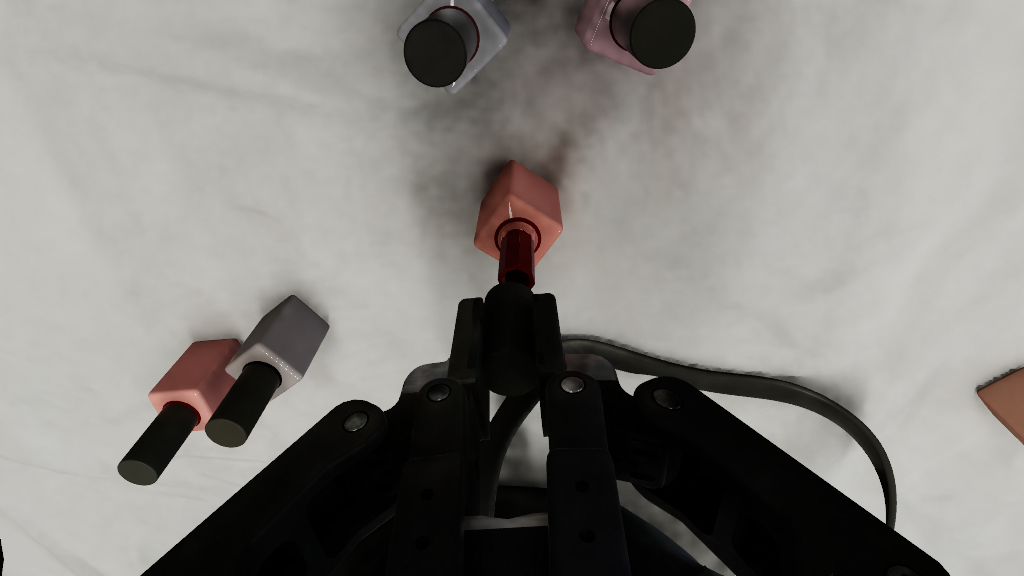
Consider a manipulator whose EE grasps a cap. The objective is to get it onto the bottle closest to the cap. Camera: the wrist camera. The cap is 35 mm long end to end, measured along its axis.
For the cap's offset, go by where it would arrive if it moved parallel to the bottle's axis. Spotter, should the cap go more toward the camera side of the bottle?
Yes
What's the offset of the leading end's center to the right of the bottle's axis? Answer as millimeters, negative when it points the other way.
-1.7
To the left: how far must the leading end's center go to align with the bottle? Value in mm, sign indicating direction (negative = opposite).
-1.7
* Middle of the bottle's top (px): (516, 281)
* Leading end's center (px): (510, 303)
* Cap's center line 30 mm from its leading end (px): (510, 363)
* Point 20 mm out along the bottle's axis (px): (515, 315)
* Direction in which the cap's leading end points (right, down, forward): [0.00, -0.53, 0.85]
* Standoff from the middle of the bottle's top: 10.2 mm
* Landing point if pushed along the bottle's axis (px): (511, 287)
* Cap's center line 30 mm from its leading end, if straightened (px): (507, 362)
